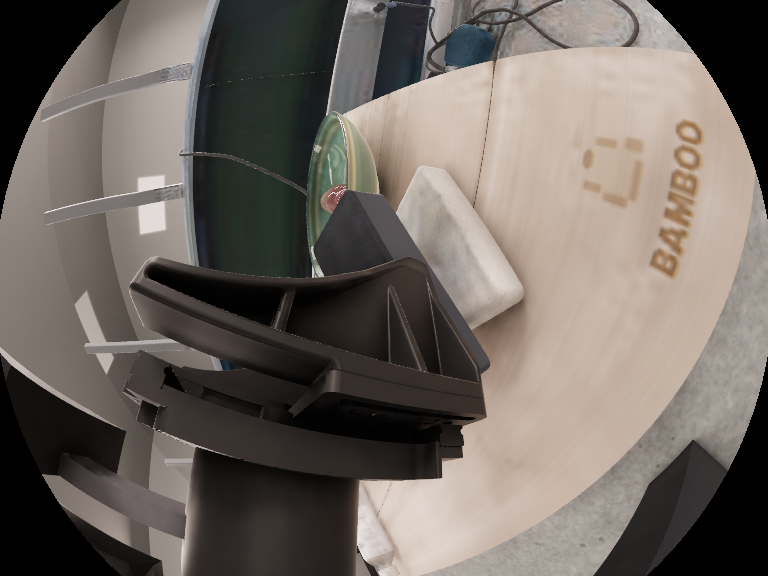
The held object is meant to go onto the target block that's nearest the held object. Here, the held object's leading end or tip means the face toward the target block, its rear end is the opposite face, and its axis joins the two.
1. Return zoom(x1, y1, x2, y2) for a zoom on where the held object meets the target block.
zoom(300, 140, 670, 510)
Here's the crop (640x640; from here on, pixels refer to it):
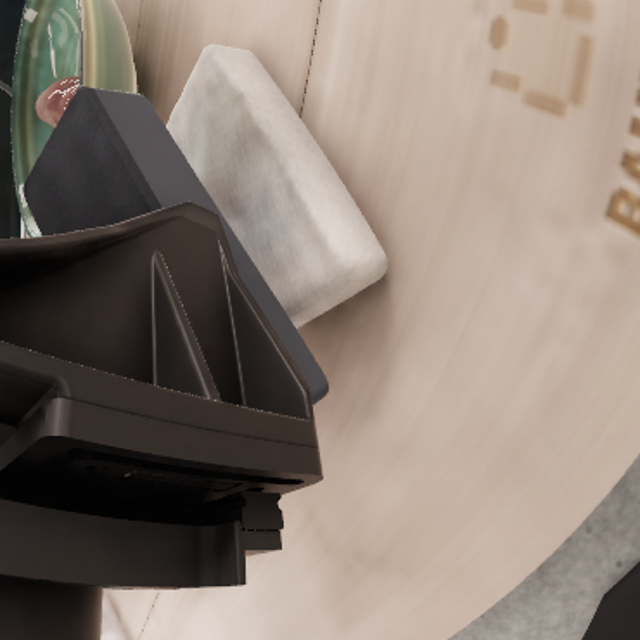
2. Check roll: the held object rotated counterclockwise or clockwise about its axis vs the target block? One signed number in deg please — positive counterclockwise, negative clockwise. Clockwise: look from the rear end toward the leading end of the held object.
-0.4
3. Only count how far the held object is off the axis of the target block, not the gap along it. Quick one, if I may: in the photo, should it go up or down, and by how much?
Up, 23.6 mm
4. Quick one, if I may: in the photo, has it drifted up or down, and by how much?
Down, 23.6 mm
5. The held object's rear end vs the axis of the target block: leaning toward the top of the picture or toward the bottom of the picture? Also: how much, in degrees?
down, 2.3 degrees
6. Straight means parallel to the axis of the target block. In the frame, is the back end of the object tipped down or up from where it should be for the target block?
down
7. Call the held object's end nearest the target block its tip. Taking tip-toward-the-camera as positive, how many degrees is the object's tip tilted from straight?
-15.9 degrees
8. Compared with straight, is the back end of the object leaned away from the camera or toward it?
Toward the camera
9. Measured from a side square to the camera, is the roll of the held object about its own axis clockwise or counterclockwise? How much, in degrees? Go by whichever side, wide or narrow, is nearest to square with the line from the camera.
counterclockwise, 26.6 degrees
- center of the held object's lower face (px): (177, 266)
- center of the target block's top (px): (222, 196)
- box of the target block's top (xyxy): [153, 46, 332, 341]
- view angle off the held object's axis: 45.5 degrees
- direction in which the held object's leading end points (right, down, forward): [0.75, -0.11, 0.65]
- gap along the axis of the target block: 18.8 mm
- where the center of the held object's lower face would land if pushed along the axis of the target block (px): (222, 261)
